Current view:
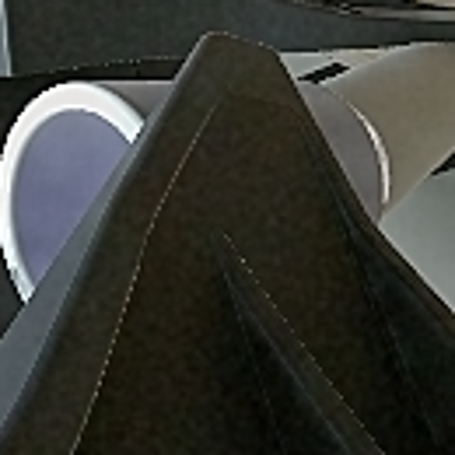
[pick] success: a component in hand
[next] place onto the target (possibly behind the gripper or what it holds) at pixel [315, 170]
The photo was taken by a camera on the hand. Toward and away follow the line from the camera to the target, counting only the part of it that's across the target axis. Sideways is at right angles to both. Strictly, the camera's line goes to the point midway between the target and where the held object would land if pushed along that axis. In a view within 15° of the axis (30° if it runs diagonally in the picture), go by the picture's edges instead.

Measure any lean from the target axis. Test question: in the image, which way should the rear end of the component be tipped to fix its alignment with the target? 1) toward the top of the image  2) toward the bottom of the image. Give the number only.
2

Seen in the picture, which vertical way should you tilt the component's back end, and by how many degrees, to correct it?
Down, 11°
